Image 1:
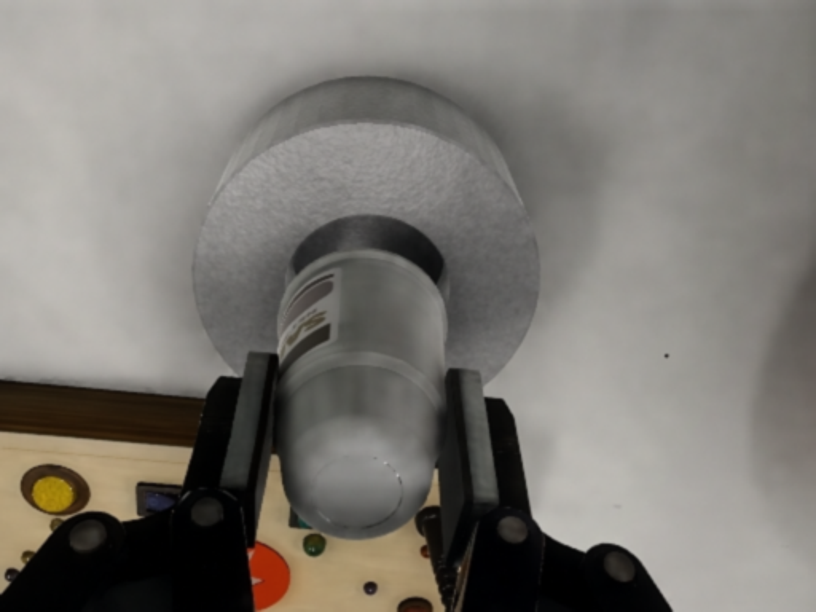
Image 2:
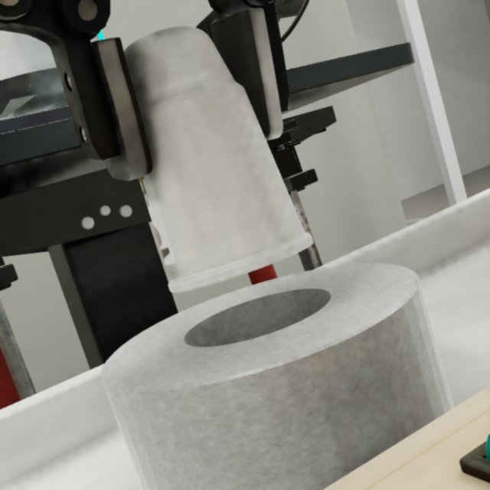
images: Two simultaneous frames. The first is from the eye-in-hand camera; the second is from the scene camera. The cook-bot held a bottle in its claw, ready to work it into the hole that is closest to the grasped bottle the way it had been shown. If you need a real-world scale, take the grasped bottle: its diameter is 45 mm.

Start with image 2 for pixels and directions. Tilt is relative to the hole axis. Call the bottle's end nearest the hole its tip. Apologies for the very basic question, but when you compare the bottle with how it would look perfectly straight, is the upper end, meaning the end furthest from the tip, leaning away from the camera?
Yes

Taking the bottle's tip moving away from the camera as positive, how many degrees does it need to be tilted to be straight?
4°

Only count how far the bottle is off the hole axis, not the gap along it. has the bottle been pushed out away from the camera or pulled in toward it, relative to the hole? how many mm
pulled in toward the camera, 2.3 mm

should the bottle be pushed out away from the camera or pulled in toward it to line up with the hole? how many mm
pushed out away from the camera, 2.3 mm

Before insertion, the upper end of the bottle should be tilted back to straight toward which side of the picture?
Right

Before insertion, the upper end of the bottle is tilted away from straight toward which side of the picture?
Left

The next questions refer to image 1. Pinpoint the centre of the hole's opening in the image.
(367, 290)

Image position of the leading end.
(362, 325)

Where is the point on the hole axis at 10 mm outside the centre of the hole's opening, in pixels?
(367, 307)

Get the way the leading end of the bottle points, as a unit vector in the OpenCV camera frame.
[-0.05, -0.42, 0.90]

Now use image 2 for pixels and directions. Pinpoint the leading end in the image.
(242, 267)

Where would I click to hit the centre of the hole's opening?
(256, 315)

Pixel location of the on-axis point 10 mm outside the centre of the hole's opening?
(247, 284)

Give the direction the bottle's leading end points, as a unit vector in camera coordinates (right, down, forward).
[0.33, 0.94, 0.05]

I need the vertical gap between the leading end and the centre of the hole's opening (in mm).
16.0

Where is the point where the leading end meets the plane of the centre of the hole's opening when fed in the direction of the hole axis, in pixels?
(257, 317)

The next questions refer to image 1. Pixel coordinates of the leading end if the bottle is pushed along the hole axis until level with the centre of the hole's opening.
(363, 296)

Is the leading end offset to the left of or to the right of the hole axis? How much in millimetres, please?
1.1 mm left

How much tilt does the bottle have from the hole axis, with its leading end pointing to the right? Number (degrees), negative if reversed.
-1
